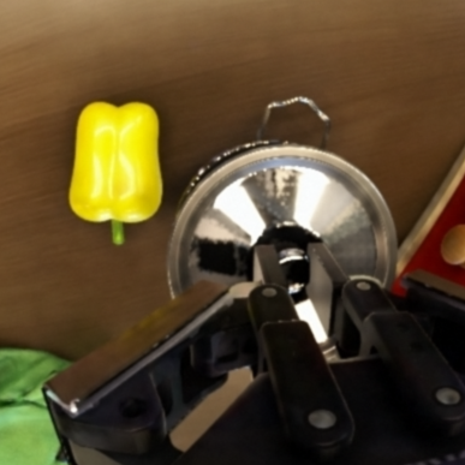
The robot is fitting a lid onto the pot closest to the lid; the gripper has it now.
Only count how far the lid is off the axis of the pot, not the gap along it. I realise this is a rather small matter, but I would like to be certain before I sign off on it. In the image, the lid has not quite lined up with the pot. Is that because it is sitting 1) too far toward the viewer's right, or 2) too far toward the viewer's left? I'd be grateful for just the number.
2
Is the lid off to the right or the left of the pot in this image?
The left
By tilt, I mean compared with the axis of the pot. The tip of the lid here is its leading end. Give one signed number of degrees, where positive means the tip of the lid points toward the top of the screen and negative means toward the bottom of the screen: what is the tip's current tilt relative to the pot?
-11
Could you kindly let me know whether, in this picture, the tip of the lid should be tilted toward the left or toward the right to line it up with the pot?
The tip should be tilted toward the left.
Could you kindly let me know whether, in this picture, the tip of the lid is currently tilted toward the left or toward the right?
The tip is tilted toward the right.
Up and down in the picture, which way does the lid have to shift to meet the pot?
Down
